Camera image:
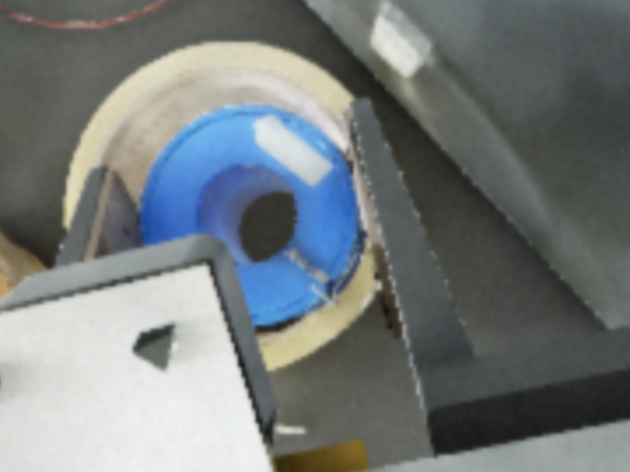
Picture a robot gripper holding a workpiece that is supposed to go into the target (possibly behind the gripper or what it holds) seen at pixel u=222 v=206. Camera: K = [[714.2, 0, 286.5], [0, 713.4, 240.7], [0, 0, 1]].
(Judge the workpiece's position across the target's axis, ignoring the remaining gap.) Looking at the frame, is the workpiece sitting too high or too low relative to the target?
Too low
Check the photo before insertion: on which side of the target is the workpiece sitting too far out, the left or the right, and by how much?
The right, 16.6 mm
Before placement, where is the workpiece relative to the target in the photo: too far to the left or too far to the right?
It's too far to the right.
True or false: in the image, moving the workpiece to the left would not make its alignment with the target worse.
True
